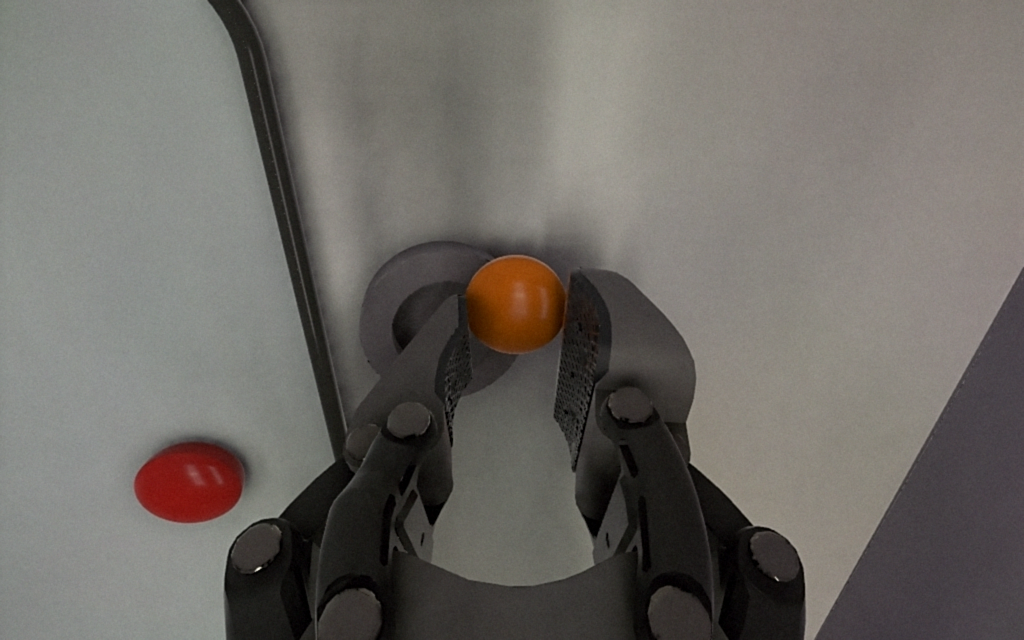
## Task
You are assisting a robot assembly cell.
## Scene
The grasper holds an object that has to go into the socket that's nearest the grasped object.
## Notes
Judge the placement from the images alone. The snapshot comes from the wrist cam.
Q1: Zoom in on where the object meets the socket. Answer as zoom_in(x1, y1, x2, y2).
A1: zoom_in(290, 70, 720, 500)
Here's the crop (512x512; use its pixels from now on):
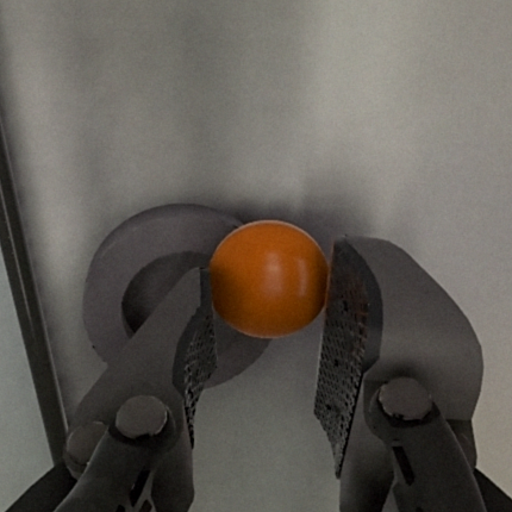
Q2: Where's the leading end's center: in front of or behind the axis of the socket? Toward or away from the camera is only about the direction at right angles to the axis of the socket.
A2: In front
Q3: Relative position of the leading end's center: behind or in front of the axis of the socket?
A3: In front
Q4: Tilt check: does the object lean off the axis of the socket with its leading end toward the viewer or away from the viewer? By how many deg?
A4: 5° away
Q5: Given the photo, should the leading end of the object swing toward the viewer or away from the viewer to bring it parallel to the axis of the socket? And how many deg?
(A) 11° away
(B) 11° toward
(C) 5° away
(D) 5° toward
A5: D
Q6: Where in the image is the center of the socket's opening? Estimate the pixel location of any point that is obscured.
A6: (186, 311)
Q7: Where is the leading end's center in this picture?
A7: (268, 274)
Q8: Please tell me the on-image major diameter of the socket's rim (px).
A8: 128
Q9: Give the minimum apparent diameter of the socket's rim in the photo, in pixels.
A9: 112
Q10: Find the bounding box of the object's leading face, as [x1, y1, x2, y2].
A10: [211, 218, 325, 325]
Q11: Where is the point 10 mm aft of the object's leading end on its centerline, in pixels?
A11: (268, 290)
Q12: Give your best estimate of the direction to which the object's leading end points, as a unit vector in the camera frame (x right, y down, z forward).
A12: [0.00, -0.41, 0.91]
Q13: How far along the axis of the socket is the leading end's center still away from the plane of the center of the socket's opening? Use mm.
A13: 6.2 mm
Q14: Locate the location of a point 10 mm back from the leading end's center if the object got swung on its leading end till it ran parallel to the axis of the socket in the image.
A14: (278, 290)
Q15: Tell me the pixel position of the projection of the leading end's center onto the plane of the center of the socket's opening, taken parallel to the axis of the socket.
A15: (263, 265)
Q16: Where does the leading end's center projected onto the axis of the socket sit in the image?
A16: (189, 322)
